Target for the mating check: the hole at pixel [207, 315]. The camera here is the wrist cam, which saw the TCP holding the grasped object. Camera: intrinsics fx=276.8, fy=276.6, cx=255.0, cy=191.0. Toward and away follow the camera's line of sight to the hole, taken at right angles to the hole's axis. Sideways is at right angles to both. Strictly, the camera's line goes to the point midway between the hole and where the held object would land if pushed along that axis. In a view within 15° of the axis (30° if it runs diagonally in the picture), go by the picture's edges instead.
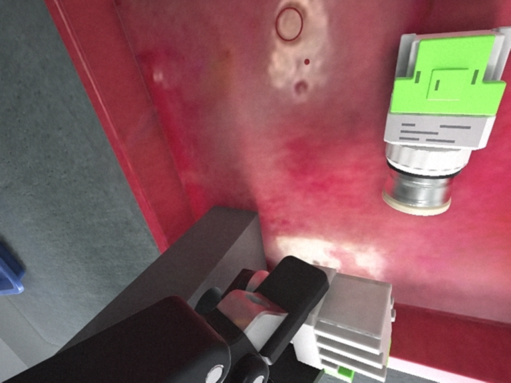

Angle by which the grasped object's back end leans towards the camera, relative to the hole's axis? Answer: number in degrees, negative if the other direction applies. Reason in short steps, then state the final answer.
If it were straight, the grasped object would be seen about 63° from end-on
It's seen about 56° from end-on
Its back end leans 63 - 56 = 7° closer to the camera, so its leading end points farther from the camera
Final answer: 7
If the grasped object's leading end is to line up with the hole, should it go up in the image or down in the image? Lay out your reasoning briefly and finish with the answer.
Leading end at (234, 289), hole at (207, 315)
Gap along the axis ≈ 10.8 mm
Pushed straight in, it lands at (216, 283)
Its miss has a component of 32.7 px up in the image
Scale that way ≈ 2.08 px/mm
Offset = 32.7 / 2.08 = 15.7 mm
Final answer: Down
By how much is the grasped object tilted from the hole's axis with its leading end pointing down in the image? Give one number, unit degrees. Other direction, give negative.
0
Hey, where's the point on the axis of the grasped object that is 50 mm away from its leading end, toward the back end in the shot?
(331, 317)
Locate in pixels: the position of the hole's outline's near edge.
(193, 311)
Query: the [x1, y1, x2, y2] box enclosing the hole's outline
[189, 287, 223, 345]
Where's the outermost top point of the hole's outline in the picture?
(217, 287)
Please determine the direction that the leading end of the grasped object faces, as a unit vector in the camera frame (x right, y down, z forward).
[-0.84, -0.04, 0.54]
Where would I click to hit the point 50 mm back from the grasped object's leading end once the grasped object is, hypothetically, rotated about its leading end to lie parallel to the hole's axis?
(333, 320)
